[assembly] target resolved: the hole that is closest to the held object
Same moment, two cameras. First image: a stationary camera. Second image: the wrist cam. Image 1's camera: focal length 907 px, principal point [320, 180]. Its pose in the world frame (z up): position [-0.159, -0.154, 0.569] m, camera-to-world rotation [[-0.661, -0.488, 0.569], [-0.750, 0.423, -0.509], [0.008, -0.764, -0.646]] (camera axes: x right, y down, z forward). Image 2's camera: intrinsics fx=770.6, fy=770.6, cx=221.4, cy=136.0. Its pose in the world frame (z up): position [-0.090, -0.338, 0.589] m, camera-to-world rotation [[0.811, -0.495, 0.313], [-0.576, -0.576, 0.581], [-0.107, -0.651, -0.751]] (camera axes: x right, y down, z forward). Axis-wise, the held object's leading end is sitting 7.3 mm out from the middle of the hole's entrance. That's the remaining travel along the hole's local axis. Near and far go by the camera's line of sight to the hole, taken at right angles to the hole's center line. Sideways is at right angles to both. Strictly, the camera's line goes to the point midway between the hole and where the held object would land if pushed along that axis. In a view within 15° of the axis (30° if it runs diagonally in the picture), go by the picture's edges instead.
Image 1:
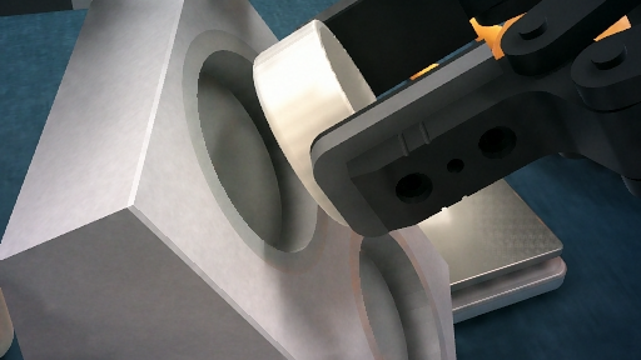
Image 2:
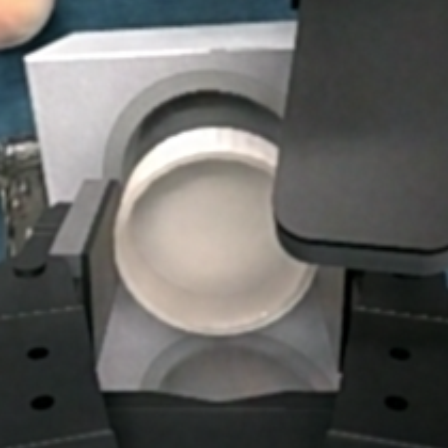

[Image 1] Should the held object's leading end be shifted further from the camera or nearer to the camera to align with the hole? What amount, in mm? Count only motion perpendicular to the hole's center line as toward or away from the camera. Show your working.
Image 1: leading end at [302, 143], hole at [262, 150]
Image 2: leading end at [217, 214], hole at [216, 186]
Let g be the gap along the axis, d the offset away from image 1's camera, and s the offset downward in image 1
s ≈ 1.9 mm
In image 1 it looks 8.1 mm out along the axis: 0.91 g + 0.42 d = 8.1
In image 2 it looks 3.3 mm across the axis (right is positive): 1.0 d - 0.06 s = 3.3
Solving: g = 7.3 mm, d = 3.4 mm
Answer: 3.4 mm nearer

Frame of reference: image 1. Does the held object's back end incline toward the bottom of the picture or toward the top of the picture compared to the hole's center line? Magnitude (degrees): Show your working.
Leading end at [302, 143]
10 mm back along its center line: [343, 119]
If it were straight, that would be at [344, 126]
The difference has a component of 5.8 px toward the top of the picture
At about 4.92 px/mm, that's 5.8 / 4.92 = 1.2 mm
Its back end leans asin(1.2 / 10) = 7° that way, so its leading end points toward the bottom of the picture
Answer: 7° up

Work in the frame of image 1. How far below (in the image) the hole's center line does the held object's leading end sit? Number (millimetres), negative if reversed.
1.9

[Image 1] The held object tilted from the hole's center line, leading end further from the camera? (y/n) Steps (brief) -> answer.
If it were straight, the held object would be seen about 67° from end-on
It's seen about 78° from end-on
Its back end leans 78 - 67 = 11° further from the camera, so its leading end points nearer to the camera
Answer: No
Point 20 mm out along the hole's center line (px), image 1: [347, 114]
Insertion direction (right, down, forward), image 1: [-0.86, 0.34, 0.38]
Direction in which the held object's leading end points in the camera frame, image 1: [-0.85, 0.47, 0.22]
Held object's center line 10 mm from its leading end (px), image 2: [216, 234]
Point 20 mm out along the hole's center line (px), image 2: [194, 223]
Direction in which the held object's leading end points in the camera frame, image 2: [0.01, -0.32, 0.95]
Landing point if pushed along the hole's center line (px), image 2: [224, 201]
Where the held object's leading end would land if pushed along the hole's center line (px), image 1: [272, 155]

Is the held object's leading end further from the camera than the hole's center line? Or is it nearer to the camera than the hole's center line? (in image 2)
Further

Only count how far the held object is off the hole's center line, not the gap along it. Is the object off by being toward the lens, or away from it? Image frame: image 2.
Away from the lens, 2.2 mm.
